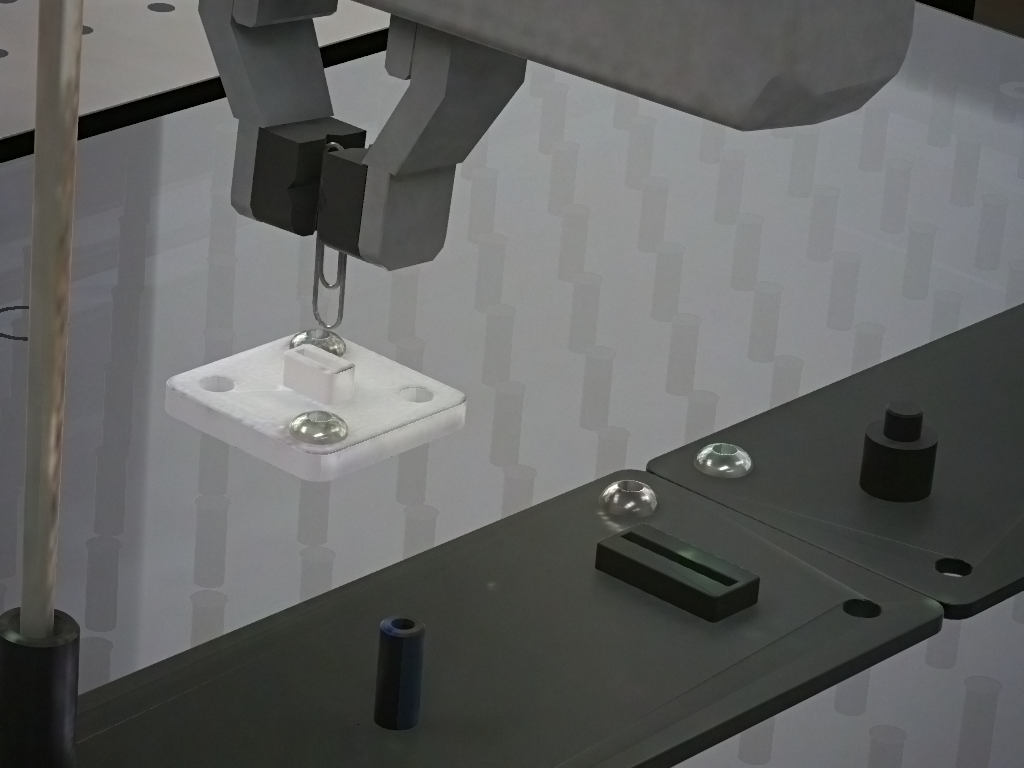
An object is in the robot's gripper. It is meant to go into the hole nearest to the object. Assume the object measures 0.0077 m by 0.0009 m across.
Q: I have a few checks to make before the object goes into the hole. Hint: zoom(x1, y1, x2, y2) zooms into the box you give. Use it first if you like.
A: zoom(250, 230, 440, 420)
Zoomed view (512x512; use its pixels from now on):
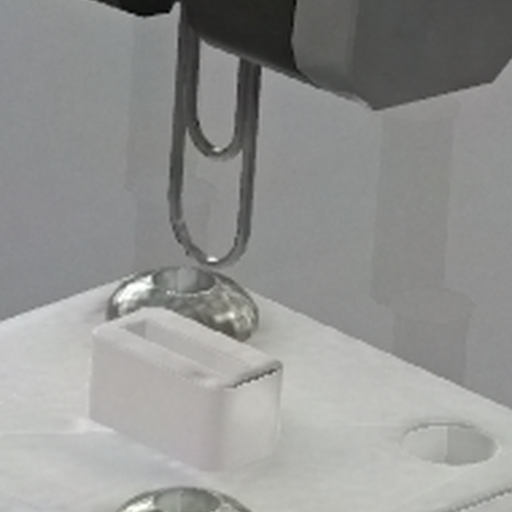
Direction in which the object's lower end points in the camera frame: [-0.08, 0.92, 0.38]
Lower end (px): [205, 268]
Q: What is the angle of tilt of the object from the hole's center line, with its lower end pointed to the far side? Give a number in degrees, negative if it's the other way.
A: -2
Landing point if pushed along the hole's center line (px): [201, 346]
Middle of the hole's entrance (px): [187, 346]
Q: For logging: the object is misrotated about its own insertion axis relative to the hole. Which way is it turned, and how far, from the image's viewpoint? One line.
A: clockwise 4 degrees
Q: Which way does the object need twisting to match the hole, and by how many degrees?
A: Counterclockwise, 4°
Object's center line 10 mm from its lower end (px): [214, 126]
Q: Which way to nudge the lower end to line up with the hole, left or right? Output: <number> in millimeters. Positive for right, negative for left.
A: -0.9
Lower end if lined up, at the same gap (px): [192, 269]
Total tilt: 2°
